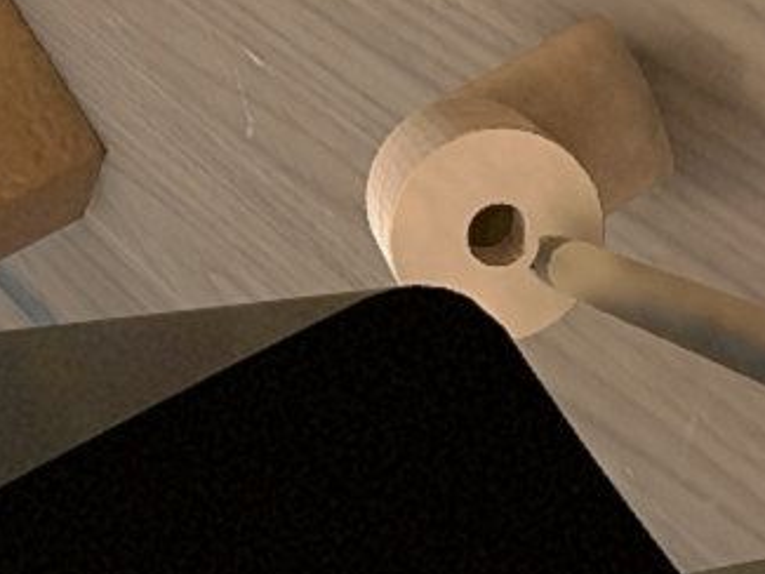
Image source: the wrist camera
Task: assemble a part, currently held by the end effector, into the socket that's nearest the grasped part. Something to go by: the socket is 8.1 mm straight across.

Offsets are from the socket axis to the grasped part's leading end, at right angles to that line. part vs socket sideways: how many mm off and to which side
5.7 mm, right
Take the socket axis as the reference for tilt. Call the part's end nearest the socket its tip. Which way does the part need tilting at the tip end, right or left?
Right
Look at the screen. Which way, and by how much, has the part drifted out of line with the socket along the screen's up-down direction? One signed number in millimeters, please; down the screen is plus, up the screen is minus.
+2.7 mm
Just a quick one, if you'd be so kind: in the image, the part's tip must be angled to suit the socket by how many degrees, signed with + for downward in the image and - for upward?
-4°
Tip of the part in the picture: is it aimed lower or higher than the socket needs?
lower
